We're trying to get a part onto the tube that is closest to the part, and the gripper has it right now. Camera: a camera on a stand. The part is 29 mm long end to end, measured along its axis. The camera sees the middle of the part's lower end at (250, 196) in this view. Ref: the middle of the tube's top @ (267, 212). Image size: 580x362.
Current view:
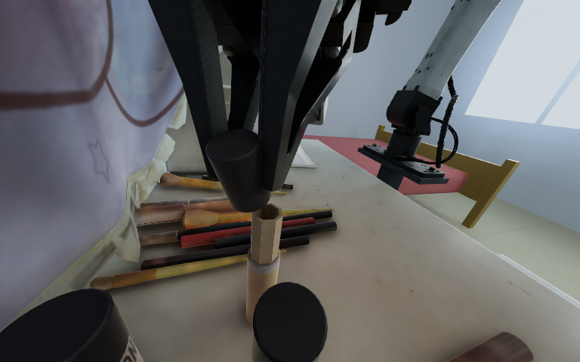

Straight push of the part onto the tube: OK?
Not yet. Swing the part's upper end 11 degrees right and 20 degrees away from the camera, pivoting on its lower end. Shift the part 8 mm right and 5 mm towards the camera. Then slide it straight on.

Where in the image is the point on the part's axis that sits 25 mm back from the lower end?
(236, 151)

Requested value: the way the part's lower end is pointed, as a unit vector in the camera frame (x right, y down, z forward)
[0.04, 0.68, 0.73]

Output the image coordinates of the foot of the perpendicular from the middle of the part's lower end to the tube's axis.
(268, 203)

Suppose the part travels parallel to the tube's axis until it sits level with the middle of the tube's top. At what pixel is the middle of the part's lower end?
(250, 204)
